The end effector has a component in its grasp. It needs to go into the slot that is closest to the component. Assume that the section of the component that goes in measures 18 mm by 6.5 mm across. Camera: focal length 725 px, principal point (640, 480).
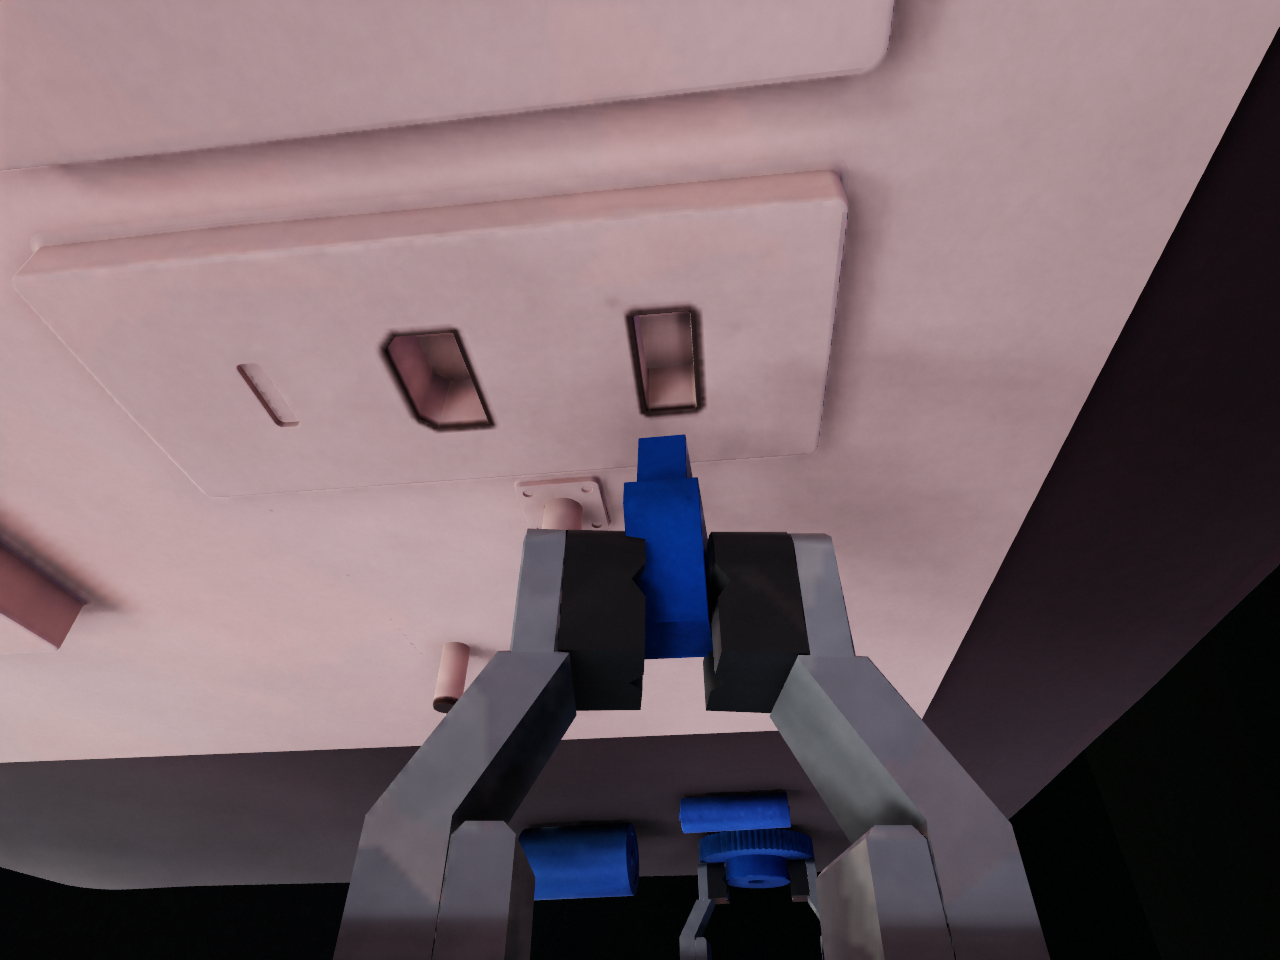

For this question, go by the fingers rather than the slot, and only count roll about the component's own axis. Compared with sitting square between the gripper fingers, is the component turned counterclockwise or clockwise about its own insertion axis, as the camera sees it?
Counterclockwise
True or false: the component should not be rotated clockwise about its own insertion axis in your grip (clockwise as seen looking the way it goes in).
False
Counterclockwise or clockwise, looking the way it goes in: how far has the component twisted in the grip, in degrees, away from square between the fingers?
counterclockwise, 11 degrees
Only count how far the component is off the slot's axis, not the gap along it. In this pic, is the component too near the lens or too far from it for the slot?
Too far
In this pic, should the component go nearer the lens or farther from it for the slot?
Nearer
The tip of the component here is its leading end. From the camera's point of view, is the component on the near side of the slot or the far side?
The far side.
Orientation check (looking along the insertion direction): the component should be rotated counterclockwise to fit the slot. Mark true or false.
False
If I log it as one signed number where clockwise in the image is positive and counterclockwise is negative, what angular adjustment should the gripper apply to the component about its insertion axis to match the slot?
3°
